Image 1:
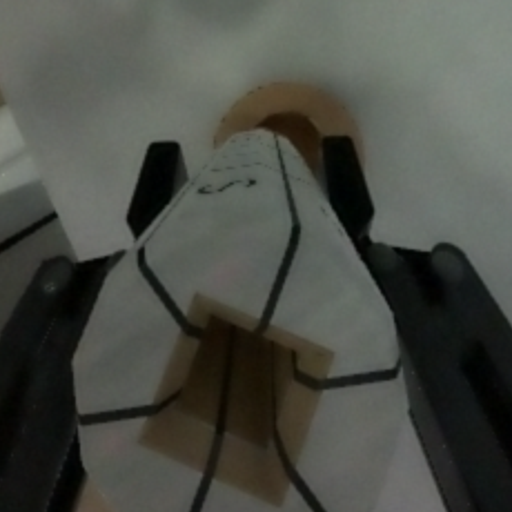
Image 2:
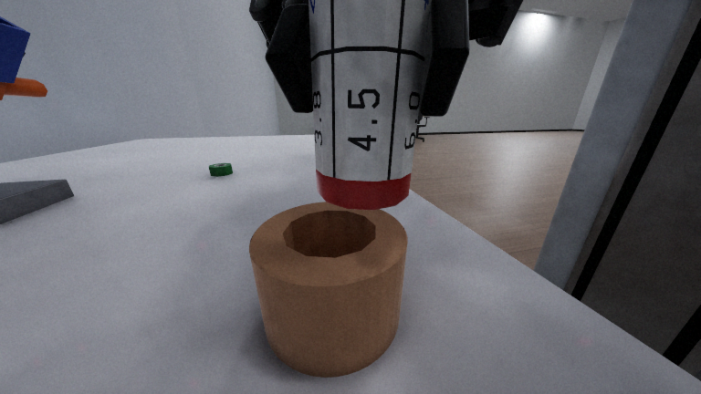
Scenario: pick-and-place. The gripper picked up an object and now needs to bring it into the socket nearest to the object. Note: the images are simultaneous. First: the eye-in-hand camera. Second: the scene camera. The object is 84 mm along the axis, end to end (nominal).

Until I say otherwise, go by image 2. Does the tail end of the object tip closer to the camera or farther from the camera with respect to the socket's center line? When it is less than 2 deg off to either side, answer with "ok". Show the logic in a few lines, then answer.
If it were straight, the object would be seen about 70° from end-on
It's seen about 70° from end-on
Its tail end leans 70 - 70 = 0°
So: ok
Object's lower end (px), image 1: (257, 174)
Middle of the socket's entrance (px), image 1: (288, 158)
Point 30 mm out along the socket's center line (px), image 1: (297, 178)
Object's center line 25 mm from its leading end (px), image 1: (255, 197)
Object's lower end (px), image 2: (362, 193)
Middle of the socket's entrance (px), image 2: (330, 229)
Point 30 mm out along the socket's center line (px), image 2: (327, 147)
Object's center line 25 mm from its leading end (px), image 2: (365, 116)
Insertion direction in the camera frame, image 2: [0.00, 0.93, 0.36]
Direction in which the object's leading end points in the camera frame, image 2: [-0.02, 0.93, 0.36]
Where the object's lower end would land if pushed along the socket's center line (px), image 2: (361, 229)
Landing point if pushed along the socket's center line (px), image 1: (257, 165)
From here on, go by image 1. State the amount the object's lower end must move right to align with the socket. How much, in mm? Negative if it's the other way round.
11.3
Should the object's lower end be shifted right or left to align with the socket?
Right
